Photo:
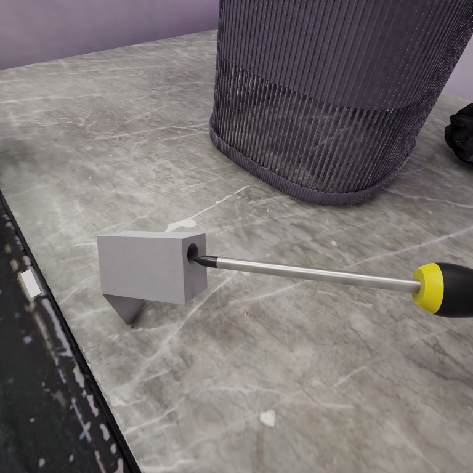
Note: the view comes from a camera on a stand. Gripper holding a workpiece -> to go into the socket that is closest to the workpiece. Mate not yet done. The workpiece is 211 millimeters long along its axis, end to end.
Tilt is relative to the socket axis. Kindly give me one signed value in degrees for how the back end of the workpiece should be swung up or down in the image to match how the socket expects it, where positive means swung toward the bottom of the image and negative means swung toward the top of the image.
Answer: -3°
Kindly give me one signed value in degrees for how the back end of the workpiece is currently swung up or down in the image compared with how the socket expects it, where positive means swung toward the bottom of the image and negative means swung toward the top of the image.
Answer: +3°
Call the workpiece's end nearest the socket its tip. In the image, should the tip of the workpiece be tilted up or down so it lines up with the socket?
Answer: down
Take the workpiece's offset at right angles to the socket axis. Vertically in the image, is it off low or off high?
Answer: Low
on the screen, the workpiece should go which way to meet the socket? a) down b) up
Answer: b
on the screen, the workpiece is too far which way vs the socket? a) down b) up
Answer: a
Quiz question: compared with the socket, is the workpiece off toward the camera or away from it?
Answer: Toward it
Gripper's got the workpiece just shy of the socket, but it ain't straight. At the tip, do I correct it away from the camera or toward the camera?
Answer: Away
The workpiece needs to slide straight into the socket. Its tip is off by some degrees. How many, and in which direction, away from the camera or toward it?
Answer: 3 degrees, toward the camera.
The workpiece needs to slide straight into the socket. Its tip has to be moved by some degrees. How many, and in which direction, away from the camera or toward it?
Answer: 3 degrees, away from the camera.
